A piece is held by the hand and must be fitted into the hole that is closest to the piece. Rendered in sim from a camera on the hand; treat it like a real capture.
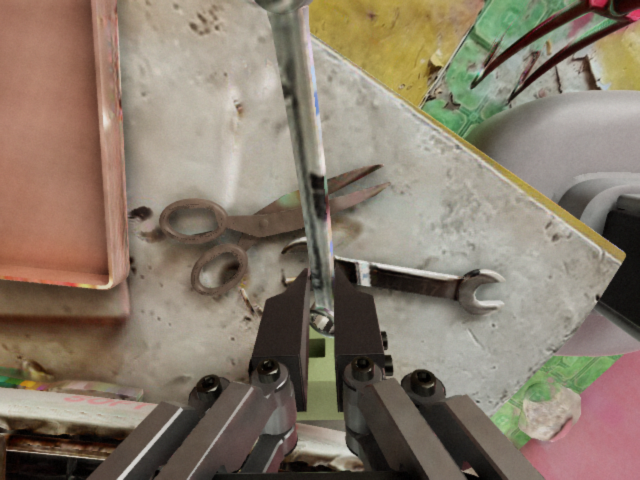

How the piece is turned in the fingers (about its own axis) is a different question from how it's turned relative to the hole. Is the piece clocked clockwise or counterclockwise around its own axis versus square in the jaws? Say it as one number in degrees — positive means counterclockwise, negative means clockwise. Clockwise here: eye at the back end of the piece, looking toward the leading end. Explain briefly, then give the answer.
Across its leading end, its midline runs from (319, 327) to (338, 334)
Square in the fingers, that would run from (318, 331) to (339, 330)
So it's rolled about 27° clockwise
So: -27
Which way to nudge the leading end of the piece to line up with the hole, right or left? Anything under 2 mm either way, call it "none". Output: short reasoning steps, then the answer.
Leading end at (329, 330), hole at (304, 348)
Gap along the axis ≈ 19.9 mm
Pushed straight in, it lands at (331, 355)
Its miss has a component of 25.9 px right
Scale that way ≈ 2.0 px/mm
Offset = 25.9 / 2.0 = 13.0 mm
So: left
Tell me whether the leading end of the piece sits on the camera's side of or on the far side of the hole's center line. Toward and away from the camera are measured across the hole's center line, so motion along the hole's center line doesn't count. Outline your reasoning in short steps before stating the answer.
Leading end at (329, 330), hole at (304, 348)
Gap along the axis ≈ 19.9 mm
Pushed straight in, it lands at (331, 355)
Its miss has a component of 10.8 px towards the camera
Scale that way ≈ 1.76 px/mm
Offset = 10.8 / 1.76 = 6.1 mm
So: camera's side
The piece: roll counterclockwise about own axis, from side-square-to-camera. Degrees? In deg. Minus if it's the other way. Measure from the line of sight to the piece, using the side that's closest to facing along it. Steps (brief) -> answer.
Across its leading end, its midline runs from (319, 327) to (338, 334)
Square to the camera, that would run from (318, 332) to (339, 329)
So it's rolled about 33° clockwise
So: -33
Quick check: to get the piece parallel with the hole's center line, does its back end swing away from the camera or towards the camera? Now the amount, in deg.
1 degree towards
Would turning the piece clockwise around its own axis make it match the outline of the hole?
no
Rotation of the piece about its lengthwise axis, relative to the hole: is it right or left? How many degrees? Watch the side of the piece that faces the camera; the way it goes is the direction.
27 degrees left
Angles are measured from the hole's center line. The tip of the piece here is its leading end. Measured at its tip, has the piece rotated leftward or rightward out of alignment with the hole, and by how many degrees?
Rightward, 2°
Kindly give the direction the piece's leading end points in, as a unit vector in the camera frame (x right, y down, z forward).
[0.10, 0.78, 0.61]
